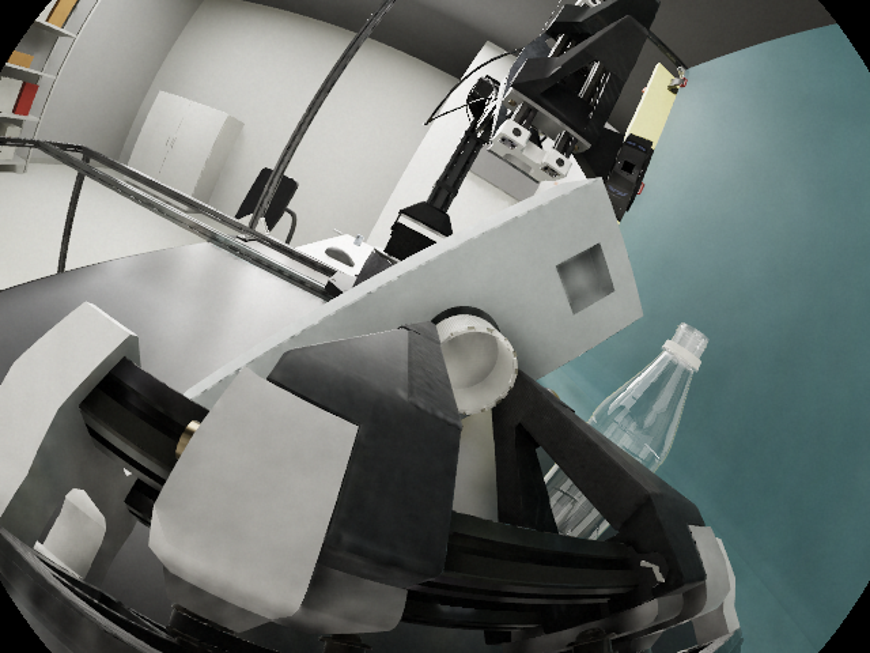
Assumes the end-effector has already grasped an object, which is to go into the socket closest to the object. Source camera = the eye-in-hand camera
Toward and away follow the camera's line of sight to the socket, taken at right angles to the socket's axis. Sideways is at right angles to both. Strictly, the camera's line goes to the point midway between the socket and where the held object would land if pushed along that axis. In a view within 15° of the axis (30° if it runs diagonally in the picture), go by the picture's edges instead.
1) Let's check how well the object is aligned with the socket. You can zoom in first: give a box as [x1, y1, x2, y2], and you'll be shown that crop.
[370, 270, 520, 420]
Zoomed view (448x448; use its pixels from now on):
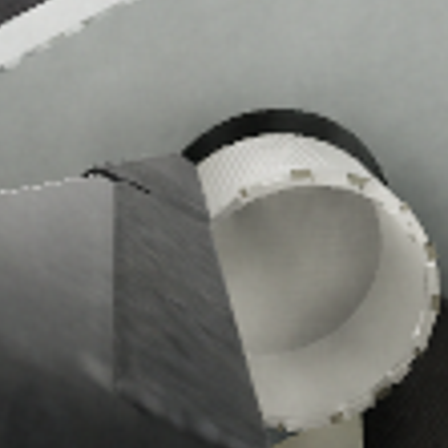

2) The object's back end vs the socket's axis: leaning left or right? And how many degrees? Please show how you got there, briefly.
Leading end at (271, 248)
10 mm back along its center line: (289, 279)
If it were straight, that would be at (288, 280)
The difference has a component of 1.4 px right
At about 8.81 px/mm, that's 1.4 / 8.81 = 0.2 mm
Its back end leans asin(0.2 / 10) = 1° that way, so its leading end points left
=> right, 1°
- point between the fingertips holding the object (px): (290, 242)
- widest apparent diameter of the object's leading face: 240 px
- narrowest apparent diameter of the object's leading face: 217 px
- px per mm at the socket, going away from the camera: 7.4
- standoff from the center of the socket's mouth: 2.6 mm
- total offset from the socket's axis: 1.6 mm
